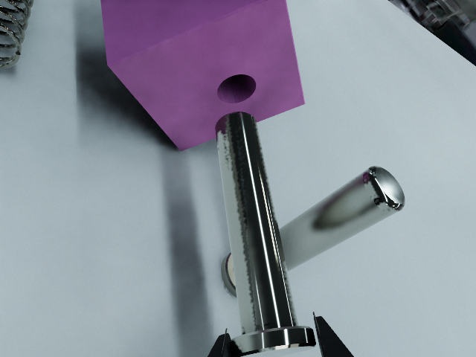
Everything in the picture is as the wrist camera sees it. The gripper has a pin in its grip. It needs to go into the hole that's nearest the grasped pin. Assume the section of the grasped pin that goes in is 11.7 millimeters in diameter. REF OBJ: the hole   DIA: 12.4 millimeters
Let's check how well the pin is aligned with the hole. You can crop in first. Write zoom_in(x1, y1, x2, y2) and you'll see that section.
zoom_in(80, 50, 350, 320)
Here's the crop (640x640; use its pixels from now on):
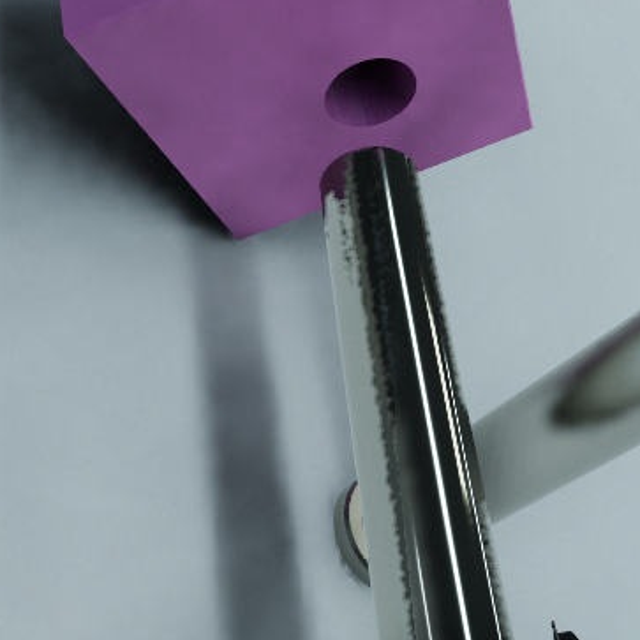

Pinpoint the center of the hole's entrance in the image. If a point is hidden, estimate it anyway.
(370, 94)

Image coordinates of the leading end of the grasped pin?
(368, 174)

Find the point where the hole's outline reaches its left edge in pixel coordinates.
(325, 109)

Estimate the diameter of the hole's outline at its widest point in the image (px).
95

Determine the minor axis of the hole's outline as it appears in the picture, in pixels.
64

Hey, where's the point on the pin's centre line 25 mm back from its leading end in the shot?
(399, 363)

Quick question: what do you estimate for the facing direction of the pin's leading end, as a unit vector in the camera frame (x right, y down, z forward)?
[-0.13, -0.85, 0.51]

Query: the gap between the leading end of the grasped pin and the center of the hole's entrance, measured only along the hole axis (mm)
15.6

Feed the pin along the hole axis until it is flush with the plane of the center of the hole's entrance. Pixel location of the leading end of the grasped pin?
(338, 78)

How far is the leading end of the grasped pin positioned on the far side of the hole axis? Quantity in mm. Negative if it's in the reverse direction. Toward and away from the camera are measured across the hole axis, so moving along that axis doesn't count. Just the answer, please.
-4.6

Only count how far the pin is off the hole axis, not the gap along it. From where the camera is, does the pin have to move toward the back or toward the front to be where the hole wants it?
back

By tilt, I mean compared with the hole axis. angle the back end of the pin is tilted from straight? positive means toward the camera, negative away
+2.6°

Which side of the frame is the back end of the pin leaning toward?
Left

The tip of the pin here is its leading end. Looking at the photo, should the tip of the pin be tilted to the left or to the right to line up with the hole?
To the left.
